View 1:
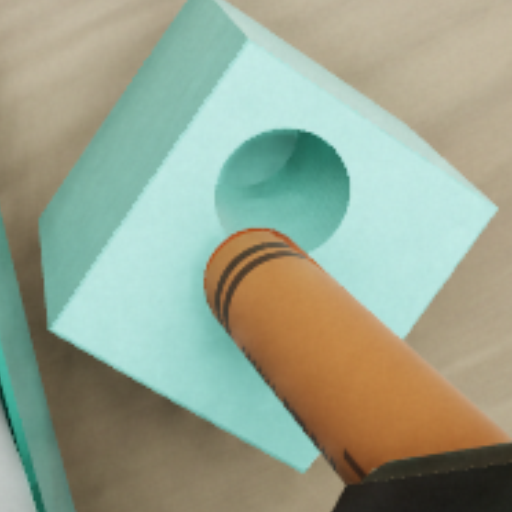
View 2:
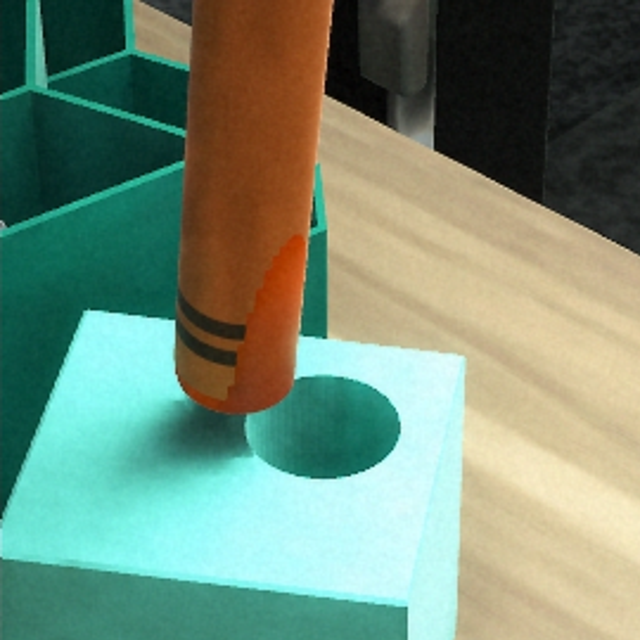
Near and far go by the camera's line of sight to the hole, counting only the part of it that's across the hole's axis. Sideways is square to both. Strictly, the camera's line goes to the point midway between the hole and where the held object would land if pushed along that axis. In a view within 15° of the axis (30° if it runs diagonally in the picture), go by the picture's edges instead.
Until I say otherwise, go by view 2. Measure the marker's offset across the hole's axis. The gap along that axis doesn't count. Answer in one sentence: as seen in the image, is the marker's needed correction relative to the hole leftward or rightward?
Its needed correction is rightward.
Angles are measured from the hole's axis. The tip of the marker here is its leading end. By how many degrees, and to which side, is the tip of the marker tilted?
4.9° to the left
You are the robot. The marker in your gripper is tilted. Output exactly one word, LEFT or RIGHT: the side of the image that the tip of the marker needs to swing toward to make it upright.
RIGHT
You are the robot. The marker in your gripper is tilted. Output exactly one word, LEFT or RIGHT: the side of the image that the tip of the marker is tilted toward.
LEFT
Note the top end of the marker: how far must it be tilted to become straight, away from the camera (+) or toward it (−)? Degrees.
3.8°
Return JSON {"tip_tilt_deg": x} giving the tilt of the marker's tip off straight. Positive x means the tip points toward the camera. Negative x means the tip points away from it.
{"tip_tilt_deg": -3.8}
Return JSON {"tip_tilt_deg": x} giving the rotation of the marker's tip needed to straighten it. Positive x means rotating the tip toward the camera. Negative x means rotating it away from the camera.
{"tip_tilt_deg": 3.8}
